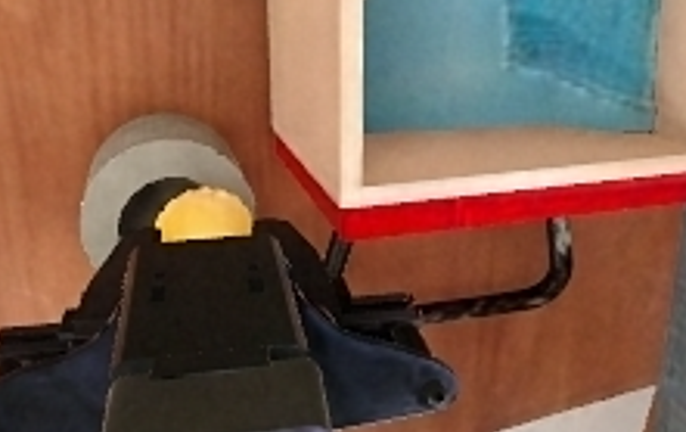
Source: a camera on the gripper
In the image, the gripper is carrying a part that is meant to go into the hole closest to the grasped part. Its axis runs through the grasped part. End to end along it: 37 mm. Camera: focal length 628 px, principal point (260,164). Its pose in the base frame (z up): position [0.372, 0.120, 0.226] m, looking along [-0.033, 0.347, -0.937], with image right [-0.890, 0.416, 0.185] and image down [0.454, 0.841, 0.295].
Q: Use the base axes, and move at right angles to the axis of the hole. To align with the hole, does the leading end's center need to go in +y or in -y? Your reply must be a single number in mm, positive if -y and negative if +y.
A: 5.7
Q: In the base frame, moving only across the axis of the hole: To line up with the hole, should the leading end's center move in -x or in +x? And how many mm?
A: +x, 8.9 mm
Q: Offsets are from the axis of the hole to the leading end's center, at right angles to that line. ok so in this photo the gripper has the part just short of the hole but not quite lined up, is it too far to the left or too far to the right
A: too far to the right
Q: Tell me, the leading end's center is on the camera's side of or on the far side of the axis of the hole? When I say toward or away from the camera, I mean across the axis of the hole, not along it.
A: far side
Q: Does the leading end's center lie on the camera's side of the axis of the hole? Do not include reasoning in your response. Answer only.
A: no
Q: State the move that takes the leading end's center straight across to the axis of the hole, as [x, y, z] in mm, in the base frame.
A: [8.9, -5.7, 0.0]
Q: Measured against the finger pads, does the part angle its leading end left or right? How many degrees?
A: Can't tell exactly from this view: somewhere between 16 deg left and 34 deg right. I'd look again from closer, or from another side.
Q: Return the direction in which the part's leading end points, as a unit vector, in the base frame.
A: [-0.09, -0.04, -1.00]
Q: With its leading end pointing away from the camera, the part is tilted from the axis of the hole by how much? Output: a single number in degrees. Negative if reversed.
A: -4
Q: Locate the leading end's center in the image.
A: (203,229)
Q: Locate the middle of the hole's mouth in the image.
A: (170,224)
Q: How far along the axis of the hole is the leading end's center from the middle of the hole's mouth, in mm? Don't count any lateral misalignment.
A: Can't tell exactly at this size: probably 0 to 12 mm. A closer look would settle it.
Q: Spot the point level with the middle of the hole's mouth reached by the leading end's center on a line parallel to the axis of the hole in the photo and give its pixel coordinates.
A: (203,226)
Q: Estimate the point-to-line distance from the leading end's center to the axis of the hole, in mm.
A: 10.6 mm
